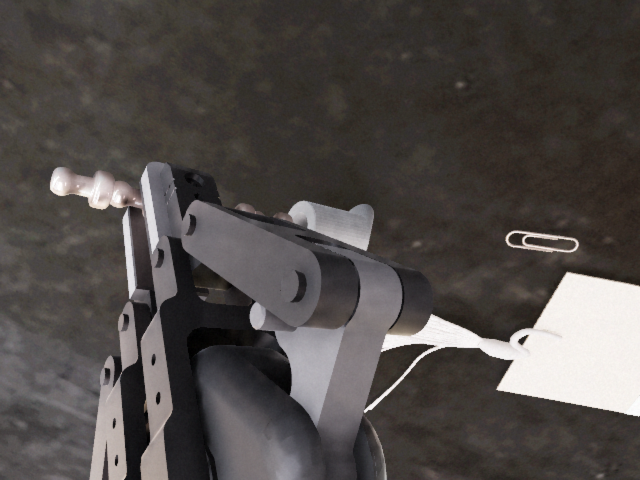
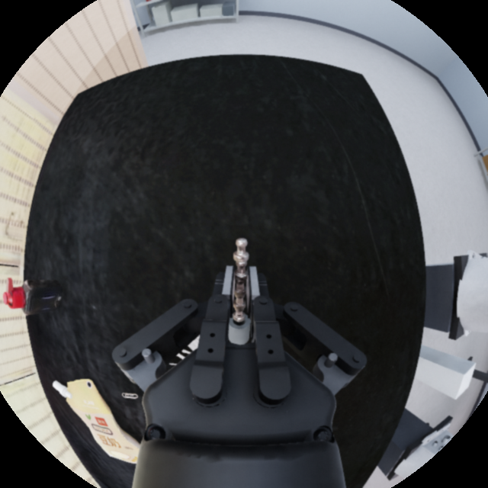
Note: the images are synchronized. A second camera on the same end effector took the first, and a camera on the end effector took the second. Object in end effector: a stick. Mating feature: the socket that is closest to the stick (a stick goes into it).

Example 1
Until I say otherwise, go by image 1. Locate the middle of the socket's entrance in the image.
(298, 228)

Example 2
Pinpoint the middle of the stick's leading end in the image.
(286, 229)

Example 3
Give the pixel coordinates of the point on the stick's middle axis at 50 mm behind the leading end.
(158, 200)

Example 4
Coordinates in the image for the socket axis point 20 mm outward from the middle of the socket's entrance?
(253, 218)

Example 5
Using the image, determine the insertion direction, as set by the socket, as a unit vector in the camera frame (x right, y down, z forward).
[0.80, 0.16, 0.58]

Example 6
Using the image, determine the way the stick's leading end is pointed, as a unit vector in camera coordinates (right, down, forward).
[0.80, 0.17, 0.57]

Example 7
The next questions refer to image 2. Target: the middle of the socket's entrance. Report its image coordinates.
(239, 320)

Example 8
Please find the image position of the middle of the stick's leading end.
(239, 318)

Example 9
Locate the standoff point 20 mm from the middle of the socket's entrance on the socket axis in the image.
(239, 306)

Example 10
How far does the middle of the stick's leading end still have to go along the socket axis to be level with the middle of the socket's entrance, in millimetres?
5.7 mm

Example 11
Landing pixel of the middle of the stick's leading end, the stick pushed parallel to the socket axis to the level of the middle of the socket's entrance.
(238, 321)

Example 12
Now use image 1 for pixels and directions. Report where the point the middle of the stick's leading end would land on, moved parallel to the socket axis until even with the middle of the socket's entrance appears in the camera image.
(299, 231)

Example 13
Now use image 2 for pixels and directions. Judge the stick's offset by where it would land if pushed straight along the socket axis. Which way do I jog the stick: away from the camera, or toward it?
away

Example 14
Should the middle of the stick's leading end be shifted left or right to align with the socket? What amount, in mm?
right, 0.3 mm

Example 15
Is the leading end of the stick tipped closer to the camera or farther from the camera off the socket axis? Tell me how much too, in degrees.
closer, 1°

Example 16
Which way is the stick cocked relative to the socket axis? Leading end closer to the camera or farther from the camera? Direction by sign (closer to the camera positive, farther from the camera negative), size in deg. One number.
1

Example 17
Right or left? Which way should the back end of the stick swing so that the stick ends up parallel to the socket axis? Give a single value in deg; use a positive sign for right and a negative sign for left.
0
